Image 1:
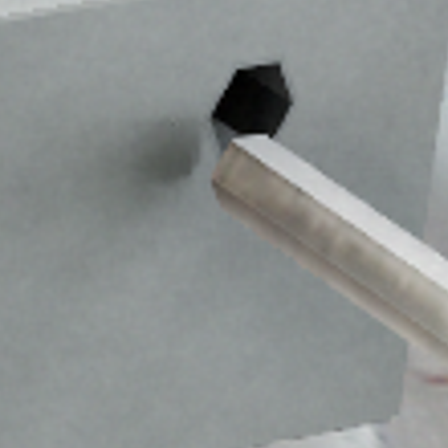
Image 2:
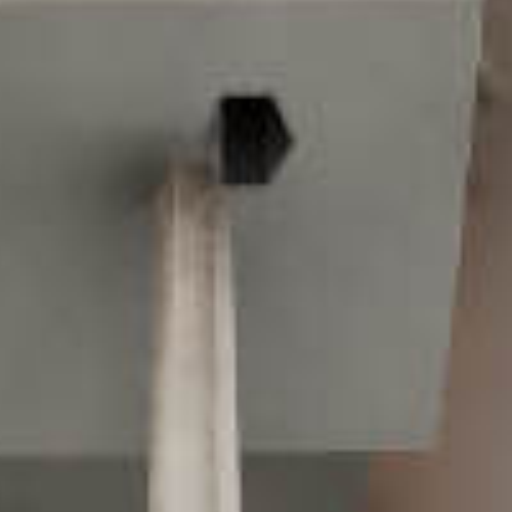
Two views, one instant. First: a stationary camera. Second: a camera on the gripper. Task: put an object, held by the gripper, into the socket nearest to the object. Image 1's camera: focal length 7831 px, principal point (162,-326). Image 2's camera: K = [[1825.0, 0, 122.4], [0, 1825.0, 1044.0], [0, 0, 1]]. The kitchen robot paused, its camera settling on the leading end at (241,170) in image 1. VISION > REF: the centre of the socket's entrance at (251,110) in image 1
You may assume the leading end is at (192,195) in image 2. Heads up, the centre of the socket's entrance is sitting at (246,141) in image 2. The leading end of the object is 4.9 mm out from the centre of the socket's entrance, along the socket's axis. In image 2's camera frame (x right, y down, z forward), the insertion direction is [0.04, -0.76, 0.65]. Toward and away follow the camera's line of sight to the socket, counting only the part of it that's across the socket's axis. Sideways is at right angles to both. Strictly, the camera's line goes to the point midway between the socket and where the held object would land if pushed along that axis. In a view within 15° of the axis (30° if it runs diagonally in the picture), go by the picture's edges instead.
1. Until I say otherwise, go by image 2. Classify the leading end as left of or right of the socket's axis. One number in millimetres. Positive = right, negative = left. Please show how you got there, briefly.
Leading end at (192,195), socket at (246,141)
Gap along the axis ≈ 4.9 mm
Pushed straight in, it lands at (193,166)
Its miss has a component of 52.5 px left
Scale that way ≈ 12.88 px/mm
Offset = 52.5 / 12.88 = 4.1 mm
Answer: -4.1

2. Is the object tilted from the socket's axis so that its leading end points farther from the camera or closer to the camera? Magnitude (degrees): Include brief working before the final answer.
Leading end at (192,195)
30 mm back along its center line: (194,414)
If it were straight, that would be at (186,403)
The difference has a component of 11.2 px farther from the camera
At about 13.9 px/mm, that's 11.2 / 13.9 = 0.8 mm
Its rear end leans asin(0.8 / 30) = 2° that way, so its leading end points closer to the camera
Answer: 2° closer

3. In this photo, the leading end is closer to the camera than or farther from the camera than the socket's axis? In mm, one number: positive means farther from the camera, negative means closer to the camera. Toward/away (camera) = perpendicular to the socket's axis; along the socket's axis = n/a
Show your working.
Image 2: leading end at (192,195), socket at (246,141)
Image 1: leading end at (241,170), socket at (251,110)
Let g be the gap along the axis, d the offset away from image 2's camera, and s the offset to the right in image 2
s ≈ -4.1 mm
In image 2 it looks 3.5 mm out along the axis: 0.39 g + 0.92 d + 0.03 s = 3.5
In image 1 it looks 1.7 mm out along the axis: 0.69 g + 0.4 d + 0.6 s = 1.7
Solving: g = 5.0 mm, d = 1.8 mm
Answer: 1.8

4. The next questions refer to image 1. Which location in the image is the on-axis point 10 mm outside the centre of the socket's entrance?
(335,166)

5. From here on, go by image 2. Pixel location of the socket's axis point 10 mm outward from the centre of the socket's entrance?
(247,200)

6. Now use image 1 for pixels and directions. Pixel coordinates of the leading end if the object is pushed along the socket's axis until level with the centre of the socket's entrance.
(200,143)
